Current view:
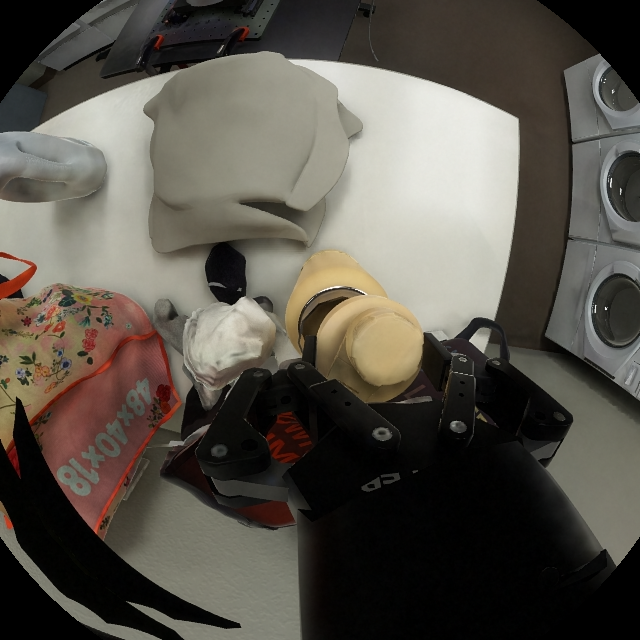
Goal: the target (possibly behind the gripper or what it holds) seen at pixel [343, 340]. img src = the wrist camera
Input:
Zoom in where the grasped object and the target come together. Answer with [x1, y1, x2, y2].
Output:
[270, 200, 490, 420]
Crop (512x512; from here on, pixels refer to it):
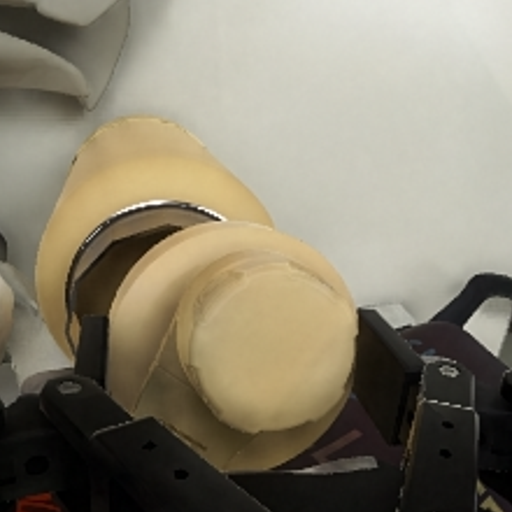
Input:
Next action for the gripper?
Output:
Swing the grasped object's back end 3.8° left and 8.0° farther from the camera, pivoting on its leading end. Shift the grasped object 14 mm left and 6 mm closer to the camera. Then push it straight on.
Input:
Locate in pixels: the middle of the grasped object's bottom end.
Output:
x=224, y=339
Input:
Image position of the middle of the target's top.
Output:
x=171, y=327
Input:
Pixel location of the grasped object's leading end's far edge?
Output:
x=252, y=441
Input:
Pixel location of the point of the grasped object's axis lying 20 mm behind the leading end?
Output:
x=238, y=360
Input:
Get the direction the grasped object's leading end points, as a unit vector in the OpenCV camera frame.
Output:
[-0.02, -0.18, 0.98]
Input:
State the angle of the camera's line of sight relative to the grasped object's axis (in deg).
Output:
19.3
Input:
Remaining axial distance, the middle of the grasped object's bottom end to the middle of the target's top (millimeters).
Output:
6 mm
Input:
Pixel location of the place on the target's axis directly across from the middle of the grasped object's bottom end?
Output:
x=172, y=336
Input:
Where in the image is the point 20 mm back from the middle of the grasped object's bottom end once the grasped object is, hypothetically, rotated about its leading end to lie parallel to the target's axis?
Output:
x=236, y=371
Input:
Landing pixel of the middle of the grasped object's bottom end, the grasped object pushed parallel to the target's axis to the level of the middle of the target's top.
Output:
x=221, y=330
